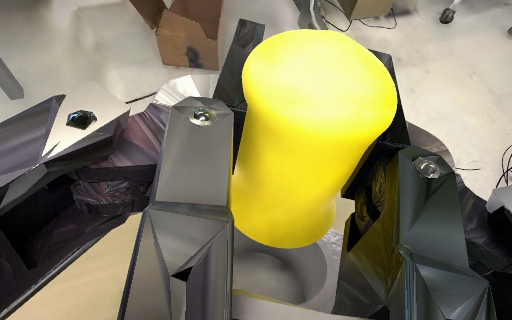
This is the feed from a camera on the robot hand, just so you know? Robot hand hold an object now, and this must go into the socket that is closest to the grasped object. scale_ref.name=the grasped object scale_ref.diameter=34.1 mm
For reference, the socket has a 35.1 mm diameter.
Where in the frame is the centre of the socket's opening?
(276, 255)
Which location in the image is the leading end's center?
(278, 196)
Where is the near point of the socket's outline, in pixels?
(259, 298)
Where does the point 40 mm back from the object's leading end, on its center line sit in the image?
(320, 81)
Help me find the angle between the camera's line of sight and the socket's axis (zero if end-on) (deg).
41°
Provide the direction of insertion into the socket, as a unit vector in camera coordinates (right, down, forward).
[-0.24, 0.78, 0.58]
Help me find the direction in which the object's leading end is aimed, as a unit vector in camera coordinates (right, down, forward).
[-0.18, 0.67, 0.72]
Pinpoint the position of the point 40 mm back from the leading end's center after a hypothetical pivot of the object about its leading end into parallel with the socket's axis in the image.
(328, 69)
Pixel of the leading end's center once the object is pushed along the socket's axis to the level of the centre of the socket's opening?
(258, 247)
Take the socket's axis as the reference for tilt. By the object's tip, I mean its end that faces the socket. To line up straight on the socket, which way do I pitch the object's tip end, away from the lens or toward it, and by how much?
Toward the lens, 10°
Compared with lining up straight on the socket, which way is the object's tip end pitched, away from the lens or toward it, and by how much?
Away from the lens, 10°
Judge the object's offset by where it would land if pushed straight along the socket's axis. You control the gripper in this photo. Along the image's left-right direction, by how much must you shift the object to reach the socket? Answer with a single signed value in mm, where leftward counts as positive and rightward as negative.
-6.5 mm
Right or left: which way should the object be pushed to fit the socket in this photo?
It should be pushed to the right.
